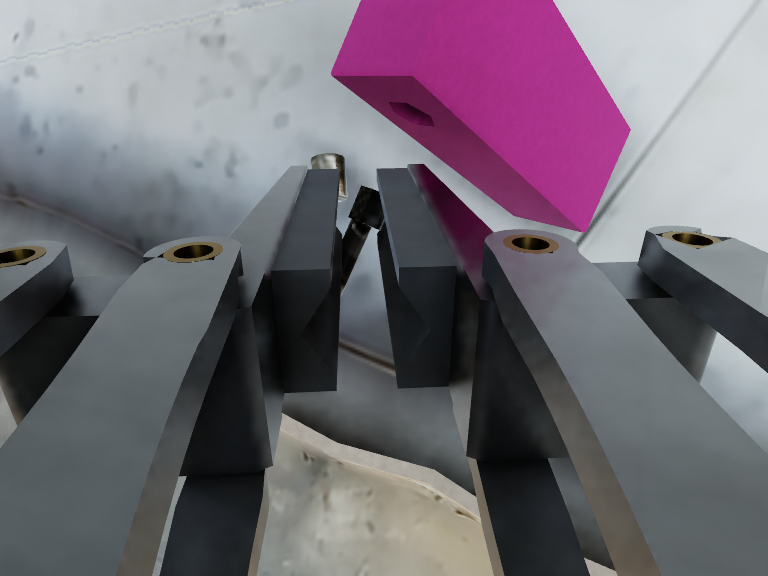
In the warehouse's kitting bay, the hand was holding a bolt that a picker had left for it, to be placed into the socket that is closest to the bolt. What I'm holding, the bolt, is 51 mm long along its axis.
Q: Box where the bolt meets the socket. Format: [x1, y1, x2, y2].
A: [220, 50, 540, 370]
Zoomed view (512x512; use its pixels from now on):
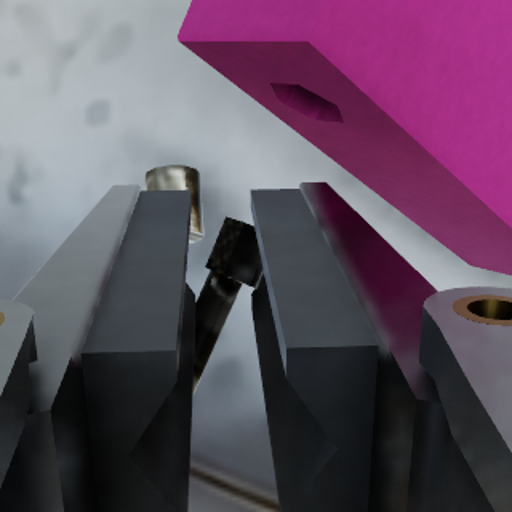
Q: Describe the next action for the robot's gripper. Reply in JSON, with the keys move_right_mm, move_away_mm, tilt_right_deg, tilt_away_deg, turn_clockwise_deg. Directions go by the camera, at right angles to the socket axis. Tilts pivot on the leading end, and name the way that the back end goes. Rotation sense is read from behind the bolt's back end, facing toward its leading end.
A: {"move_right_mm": 0.3, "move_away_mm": -2.0, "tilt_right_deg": 0, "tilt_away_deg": -3, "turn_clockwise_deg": 0}
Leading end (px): (252, 227)
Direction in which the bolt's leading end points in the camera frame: [0.40, -0.91, -0.08]
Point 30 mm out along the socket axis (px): (230, 285)
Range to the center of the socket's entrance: 12.7 cm
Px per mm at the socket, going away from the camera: 2.1
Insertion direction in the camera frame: [0.39, -0.92, -0.03]
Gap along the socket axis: 20.3 mm
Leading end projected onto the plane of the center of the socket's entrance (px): (304, 105)
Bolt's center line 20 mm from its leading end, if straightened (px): (202, 346)
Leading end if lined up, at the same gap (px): (255, 226)
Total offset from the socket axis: 2.0 mm
